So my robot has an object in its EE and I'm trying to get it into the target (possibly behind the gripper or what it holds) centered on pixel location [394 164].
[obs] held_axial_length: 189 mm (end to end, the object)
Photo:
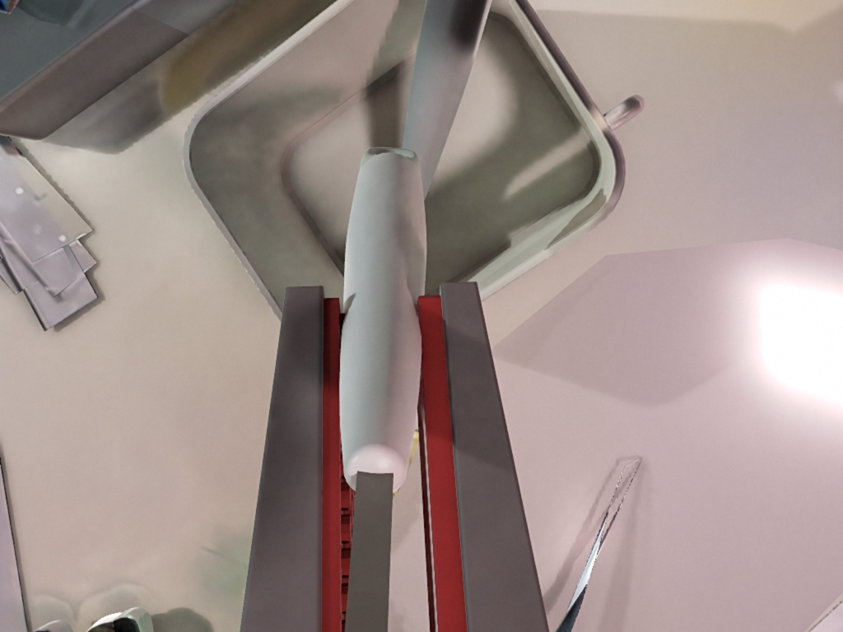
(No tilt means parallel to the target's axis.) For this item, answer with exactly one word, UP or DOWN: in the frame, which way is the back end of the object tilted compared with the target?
DOWN
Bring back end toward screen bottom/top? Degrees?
Toward screen top, 14°
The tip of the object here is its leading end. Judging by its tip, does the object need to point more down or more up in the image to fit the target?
down
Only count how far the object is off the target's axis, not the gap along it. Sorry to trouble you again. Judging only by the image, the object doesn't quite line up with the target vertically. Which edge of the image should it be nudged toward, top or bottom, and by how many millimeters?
Bottom, 1.1 mm
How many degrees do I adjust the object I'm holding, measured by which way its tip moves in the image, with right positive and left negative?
10°
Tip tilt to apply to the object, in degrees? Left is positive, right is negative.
-10°
